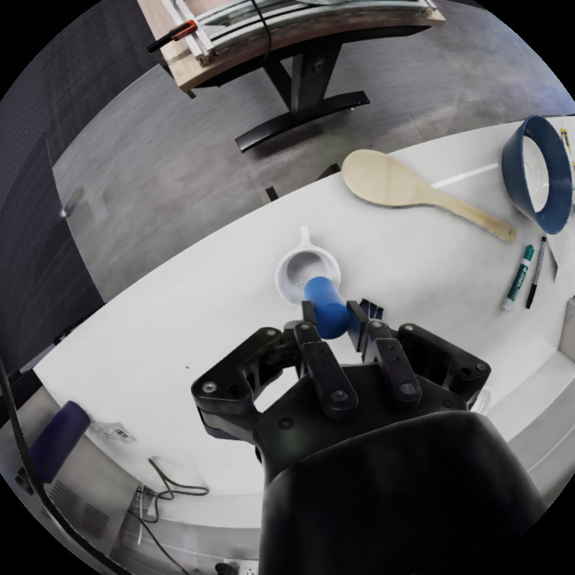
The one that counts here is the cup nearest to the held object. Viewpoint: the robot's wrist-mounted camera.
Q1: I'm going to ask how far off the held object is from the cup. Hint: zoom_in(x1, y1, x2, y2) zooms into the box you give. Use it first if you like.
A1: zoom_in(240, 210, 400, 370)
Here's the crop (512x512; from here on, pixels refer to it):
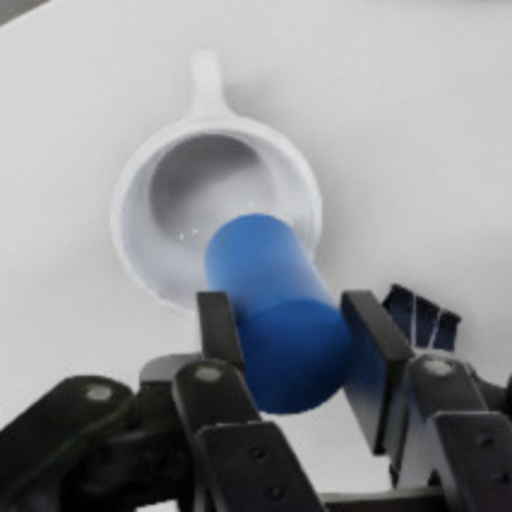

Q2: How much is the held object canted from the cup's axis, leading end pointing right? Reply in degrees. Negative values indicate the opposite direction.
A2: 0

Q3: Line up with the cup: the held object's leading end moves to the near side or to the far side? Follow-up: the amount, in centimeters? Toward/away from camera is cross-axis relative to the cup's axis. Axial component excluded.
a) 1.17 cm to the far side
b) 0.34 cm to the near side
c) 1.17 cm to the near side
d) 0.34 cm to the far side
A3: c

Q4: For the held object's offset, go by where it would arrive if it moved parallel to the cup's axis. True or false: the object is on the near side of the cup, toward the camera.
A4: False

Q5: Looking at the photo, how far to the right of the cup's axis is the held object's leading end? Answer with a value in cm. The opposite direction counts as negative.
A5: 0.66

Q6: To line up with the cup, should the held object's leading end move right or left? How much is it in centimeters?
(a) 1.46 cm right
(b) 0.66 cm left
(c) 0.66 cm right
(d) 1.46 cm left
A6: b
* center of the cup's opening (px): (219,226)
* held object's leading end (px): (254,261)
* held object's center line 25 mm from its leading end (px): (266,294)
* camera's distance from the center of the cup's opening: 22.1 cm
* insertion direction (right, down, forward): [0.01, -0.32, 0.95]
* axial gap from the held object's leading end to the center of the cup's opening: 0.53 cm
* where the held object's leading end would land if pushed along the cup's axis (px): (251,255)
